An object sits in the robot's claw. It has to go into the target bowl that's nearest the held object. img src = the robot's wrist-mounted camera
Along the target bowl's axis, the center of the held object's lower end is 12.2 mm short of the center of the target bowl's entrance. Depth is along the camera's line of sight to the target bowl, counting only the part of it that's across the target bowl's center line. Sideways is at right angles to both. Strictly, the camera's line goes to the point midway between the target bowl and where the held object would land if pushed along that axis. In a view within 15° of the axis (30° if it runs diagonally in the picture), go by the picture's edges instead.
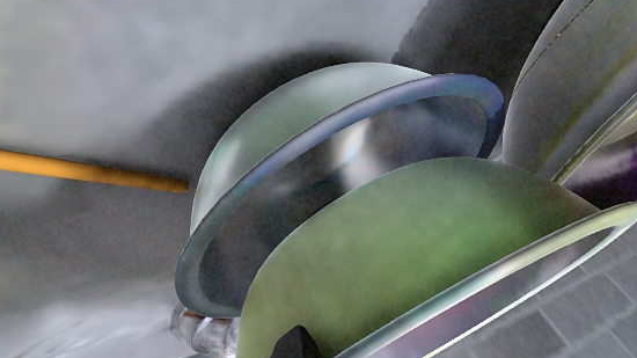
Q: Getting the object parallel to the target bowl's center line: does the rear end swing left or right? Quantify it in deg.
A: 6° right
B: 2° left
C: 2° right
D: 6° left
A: C

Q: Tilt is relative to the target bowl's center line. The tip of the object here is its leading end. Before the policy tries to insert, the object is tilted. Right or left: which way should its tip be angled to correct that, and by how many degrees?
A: Left, 2 degrees

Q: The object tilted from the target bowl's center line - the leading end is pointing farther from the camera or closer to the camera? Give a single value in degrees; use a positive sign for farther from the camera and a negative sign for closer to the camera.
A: -1

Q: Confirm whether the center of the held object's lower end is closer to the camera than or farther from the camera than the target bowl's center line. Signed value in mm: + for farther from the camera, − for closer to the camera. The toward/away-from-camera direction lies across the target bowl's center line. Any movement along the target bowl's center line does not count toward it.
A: -12

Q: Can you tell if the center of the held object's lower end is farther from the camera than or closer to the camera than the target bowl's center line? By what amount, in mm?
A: 12 mm closer

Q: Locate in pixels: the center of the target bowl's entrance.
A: [351, 219]

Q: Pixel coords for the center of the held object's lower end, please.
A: [361, 233]

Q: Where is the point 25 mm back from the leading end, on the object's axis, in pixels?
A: [393, 284]

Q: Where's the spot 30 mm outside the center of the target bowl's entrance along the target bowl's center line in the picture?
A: [388, 274]

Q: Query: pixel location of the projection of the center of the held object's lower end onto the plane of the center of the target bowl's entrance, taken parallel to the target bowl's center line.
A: [346, 210]
